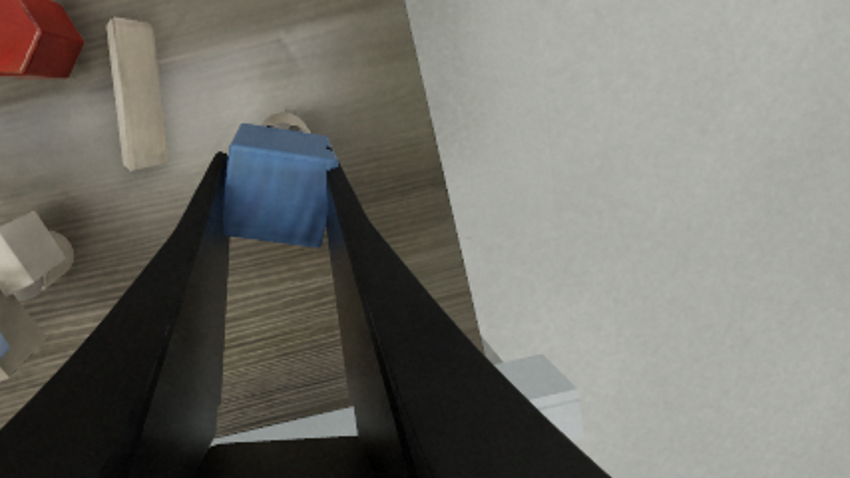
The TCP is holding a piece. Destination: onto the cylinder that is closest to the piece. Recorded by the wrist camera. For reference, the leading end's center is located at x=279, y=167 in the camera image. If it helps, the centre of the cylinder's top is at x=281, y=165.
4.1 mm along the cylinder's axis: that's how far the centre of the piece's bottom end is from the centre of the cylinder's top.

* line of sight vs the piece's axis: 17 deg
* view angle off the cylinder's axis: 9 deg
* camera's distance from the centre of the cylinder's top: 14.6 cm
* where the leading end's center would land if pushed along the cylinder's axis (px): x=279, y=165
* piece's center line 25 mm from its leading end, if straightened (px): x=277, y=182
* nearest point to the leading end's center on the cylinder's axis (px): x=281, y=167
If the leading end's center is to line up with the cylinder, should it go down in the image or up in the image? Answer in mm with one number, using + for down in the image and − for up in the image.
-0.1
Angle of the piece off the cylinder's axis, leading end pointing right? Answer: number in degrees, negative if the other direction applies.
0
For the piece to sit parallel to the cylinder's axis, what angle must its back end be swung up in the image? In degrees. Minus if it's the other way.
7
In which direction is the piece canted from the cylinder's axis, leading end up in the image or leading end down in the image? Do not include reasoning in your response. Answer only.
up
